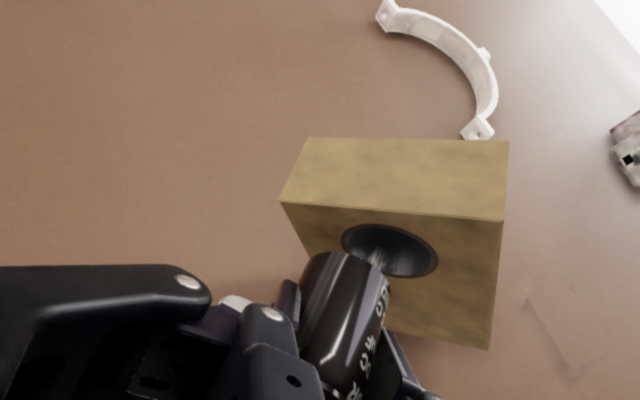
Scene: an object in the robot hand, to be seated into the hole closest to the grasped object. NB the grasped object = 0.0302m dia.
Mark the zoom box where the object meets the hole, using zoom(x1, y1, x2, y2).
zoom(260, 140, 520, 400)
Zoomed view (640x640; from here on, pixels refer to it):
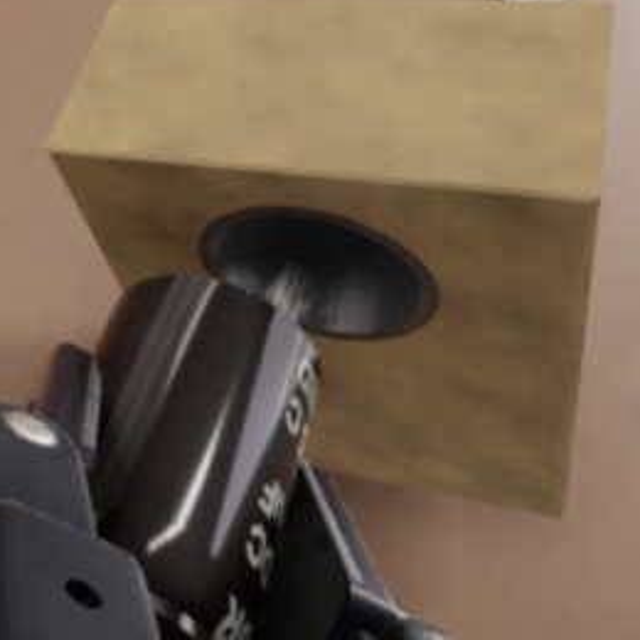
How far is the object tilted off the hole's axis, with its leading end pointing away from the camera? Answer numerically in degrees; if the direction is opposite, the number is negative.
+11
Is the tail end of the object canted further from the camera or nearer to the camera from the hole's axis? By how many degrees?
11° nearer
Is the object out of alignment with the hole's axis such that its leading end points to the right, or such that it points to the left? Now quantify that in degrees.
2° right
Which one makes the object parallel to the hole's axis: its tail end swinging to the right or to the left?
right
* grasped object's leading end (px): [215, 346]
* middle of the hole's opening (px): [314, 278]
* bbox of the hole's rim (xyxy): [212, 215, 423, 333]
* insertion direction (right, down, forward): [0.31, -0.77, 0.56]
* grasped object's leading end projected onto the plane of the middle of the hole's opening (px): [243, 256]
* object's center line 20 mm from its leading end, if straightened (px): [172, 484]
